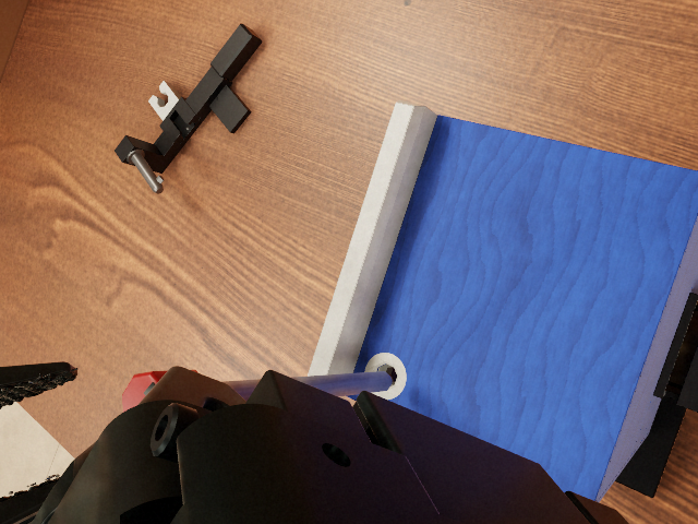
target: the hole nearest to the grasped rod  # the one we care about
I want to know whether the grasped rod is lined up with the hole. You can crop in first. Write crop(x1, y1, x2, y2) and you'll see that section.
crop(350, 320, 460, 430)
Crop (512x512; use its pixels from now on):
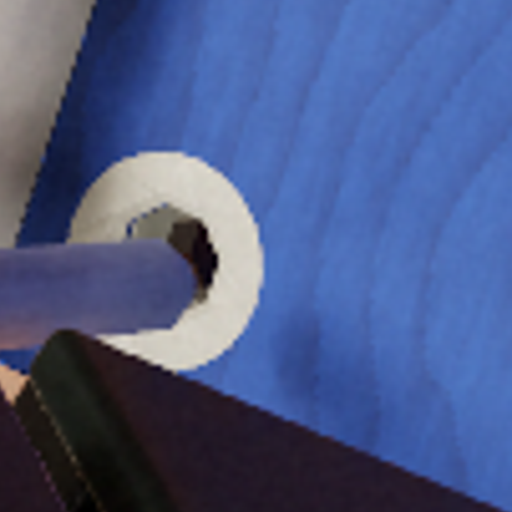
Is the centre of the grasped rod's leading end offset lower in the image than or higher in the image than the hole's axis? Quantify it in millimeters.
lower, 1.9 mm
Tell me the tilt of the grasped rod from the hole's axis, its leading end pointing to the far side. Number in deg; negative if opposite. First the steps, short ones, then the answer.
Leading end at (177, 283)
20 mm back along its center line: (63, 294)
If it were straight, that would be at (59, 299)
The difference has a component of 4.2 px to the near side
At about 11.96 px/mm, that's 4.2 / 11.96 = 0.4 mm
Its tail end leans asin(0.4 / 20) = 1° that way, so its leading end points to the far side
So: 1
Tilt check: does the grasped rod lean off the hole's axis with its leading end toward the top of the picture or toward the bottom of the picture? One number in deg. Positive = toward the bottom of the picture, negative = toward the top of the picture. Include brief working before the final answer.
Leading end at (177, 283)
20 mm back along its center line: (63, 294)
If it were straight, that would be at (59, 299)
The difference has a component of 4.9 px toward the top of the picture
At about 13.8 px/mm, that's 4.9 / 13.8 = 0.4 mm
Its tail end leans asin(0.4 / 20) = 1° that way, so its leading end points toward the bottom of the picture
So: 1
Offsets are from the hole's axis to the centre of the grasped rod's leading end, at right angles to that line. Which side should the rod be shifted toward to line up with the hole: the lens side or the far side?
the far side
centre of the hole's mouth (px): (162, 261)
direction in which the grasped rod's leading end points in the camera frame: [0.47, 0.12, 0.87]
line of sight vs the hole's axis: 26°
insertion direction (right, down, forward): [0.49, 0.10, 0.87]
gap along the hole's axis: 9.7 mm
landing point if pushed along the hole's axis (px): (228, 276)
